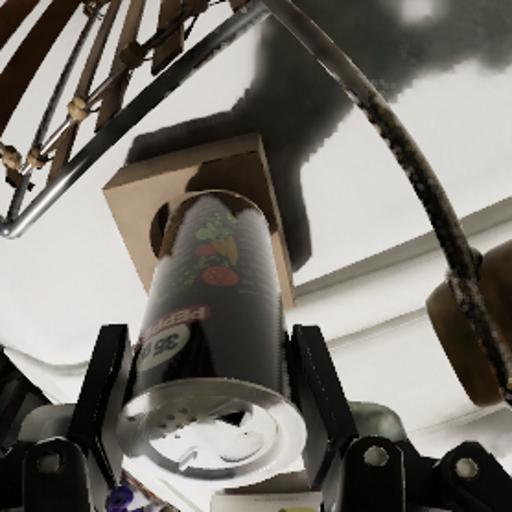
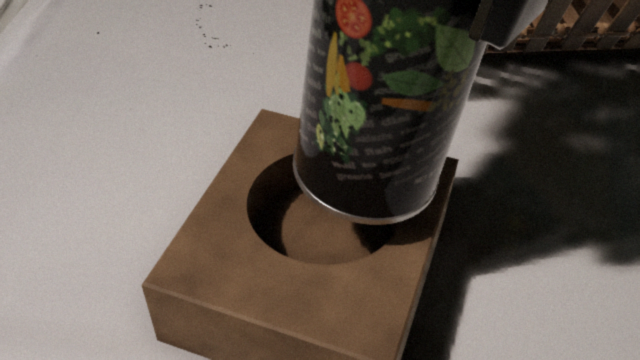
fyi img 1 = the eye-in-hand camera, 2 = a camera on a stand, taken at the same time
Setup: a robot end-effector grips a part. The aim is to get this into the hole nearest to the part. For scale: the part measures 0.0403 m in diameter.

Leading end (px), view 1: (216, 238)
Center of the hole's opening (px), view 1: (201, 240)
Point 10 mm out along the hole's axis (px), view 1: (198, 253)
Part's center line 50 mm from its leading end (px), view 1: (214, 320)
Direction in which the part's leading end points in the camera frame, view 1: [0.03, -0.51, 0.86]
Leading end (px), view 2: (365, 168)
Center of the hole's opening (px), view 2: (324, 202)
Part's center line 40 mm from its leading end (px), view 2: (393, 49)
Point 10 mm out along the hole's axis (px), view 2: (325, 177)
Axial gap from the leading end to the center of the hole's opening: 12 mm
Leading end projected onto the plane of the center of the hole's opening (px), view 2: (362, 197)
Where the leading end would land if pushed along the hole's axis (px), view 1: (219, 224)
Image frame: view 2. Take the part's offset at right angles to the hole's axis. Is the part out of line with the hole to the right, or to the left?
right
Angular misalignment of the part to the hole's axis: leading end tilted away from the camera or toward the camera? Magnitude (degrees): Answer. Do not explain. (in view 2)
Away, 1°
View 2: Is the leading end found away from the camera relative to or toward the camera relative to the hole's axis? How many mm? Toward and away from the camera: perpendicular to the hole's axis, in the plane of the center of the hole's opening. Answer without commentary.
Away, 3 mm
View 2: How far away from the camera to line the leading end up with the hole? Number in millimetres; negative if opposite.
-3
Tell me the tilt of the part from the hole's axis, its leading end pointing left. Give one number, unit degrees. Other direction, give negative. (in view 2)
+5
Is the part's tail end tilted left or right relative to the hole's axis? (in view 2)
Right
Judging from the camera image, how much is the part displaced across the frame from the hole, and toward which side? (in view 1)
6 mm toward the right
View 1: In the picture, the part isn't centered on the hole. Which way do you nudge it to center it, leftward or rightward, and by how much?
Leftward, 6 mm
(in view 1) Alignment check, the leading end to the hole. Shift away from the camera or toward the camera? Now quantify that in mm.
Away, 9 mm
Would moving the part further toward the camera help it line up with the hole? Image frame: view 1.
No
